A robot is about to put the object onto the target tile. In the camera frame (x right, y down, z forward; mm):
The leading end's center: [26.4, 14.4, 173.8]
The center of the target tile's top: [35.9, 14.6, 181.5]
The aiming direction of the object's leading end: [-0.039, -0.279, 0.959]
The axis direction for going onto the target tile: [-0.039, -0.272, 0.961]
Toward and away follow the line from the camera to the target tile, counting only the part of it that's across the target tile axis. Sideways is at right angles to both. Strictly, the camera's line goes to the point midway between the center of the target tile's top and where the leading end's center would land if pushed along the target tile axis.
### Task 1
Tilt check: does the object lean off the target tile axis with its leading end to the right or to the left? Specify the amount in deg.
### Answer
0°
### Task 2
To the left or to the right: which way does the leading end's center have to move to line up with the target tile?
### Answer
right
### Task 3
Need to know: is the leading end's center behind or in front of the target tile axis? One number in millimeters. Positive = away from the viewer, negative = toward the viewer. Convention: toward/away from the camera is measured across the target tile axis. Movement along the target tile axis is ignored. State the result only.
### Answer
-7.1
